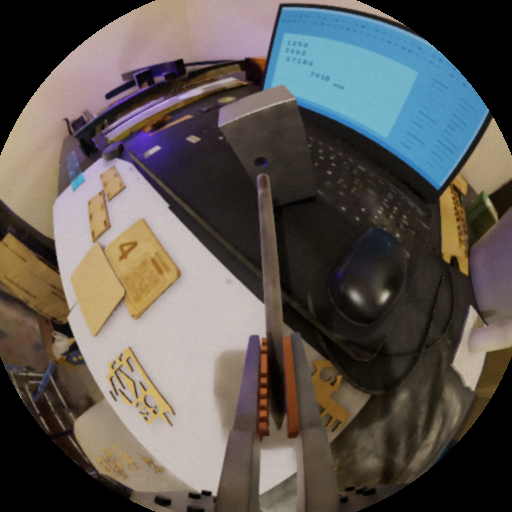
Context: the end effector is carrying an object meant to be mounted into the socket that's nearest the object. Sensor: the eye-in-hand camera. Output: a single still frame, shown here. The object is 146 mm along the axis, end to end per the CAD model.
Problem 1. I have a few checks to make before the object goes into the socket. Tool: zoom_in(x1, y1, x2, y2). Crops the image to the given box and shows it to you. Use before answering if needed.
zoom_in(210, 140, 310, 240)
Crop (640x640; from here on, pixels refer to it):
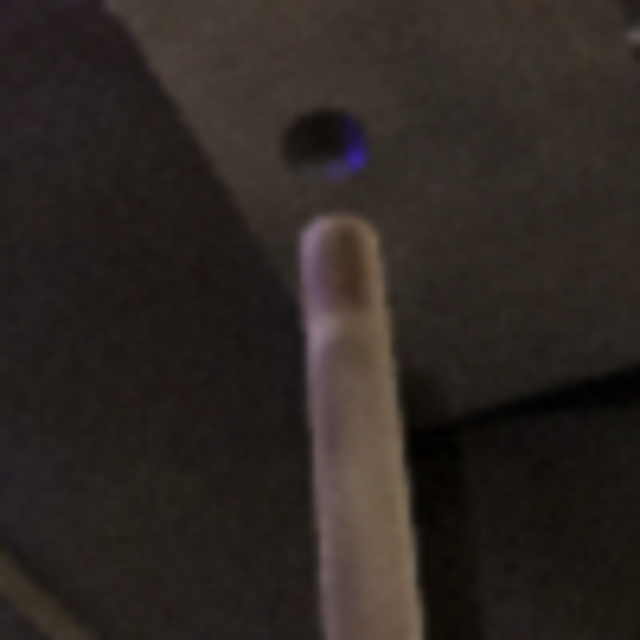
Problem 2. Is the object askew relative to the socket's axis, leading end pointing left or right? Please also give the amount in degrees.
4° right
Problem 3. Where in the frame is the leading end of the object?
[338, 242]
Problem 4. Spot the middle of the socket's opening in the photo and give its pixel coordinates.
[324, 146]
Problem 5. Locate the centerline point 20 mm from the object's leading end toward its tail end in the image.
[351, 383]
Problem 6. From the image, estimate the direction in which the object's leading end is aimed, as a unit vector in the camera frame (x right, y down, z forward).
[-0.04, -0.91, 0.40]
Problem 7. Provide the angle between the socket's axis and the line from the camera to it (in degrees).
39
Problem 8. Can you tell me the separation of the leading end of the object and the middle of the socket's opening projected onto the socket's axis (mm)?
16.8
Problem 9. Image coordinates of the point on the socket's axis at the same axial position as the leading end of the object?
[345, 241]
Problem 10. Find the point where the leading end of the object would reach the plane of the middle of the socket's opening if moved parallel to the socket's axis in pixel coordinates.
[318, 146]
